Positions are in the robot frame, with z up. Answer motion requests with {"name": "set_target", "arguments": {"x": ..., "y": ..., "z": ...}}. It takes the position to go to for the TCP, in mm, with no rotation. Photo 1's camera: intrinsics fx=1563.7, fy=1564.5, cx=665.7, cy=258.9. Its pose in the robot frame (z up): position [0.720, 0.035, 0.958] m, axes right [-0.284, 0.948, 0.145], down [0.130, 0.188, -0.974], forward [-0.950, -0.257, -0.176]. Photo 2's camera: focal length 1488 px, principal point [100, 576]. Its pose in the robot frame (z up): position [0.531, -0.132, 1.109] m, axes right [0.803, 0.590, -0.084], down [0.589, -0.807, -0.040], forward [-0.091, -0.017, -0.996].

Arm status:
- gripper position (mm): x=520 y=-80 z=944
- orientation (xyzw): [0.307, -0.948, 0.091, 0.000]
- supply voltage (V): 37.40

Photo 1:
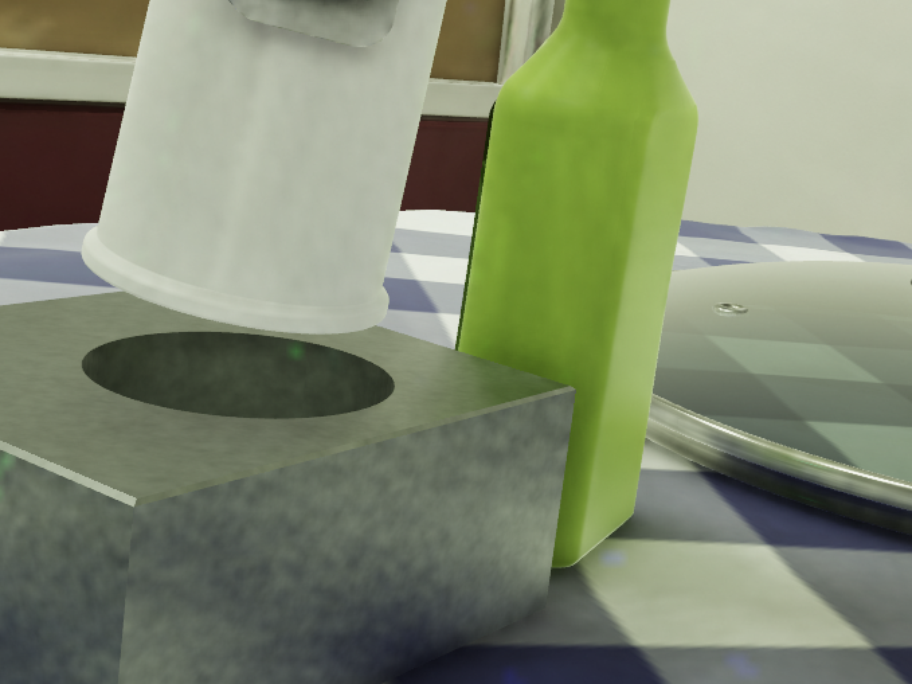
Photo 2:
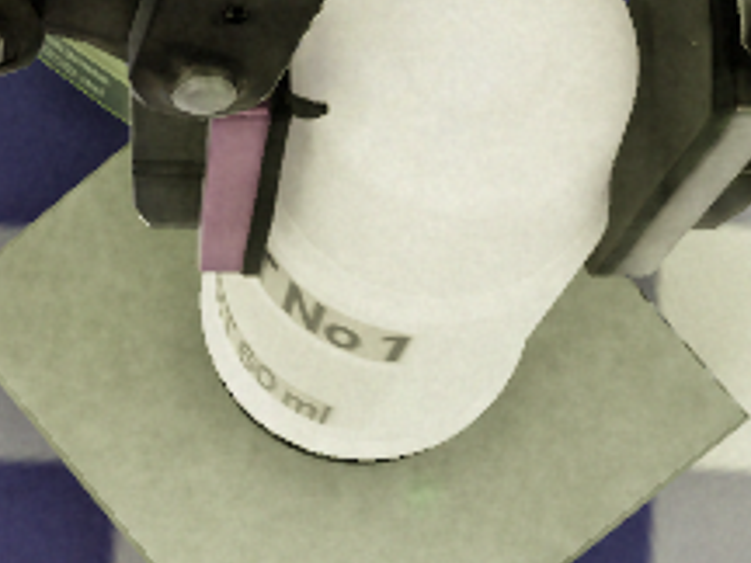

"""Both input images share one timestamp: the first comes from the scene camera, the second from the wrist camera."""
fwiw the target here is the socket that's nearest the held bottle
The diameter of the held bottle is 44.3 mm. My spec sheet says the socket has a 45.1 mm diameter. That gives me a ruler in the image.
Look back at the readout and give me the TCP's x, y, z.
x=520 y=-80 z=944
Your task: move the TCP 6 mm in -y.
{"name": "set_target", "arguments": {"x": 520, "y": -86, "z": 944}}
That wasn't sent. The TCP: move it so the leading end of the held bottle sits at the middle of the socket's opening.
{"name": "set_target", "arguments": {"x": 520, "y": -78, "z": 931}}
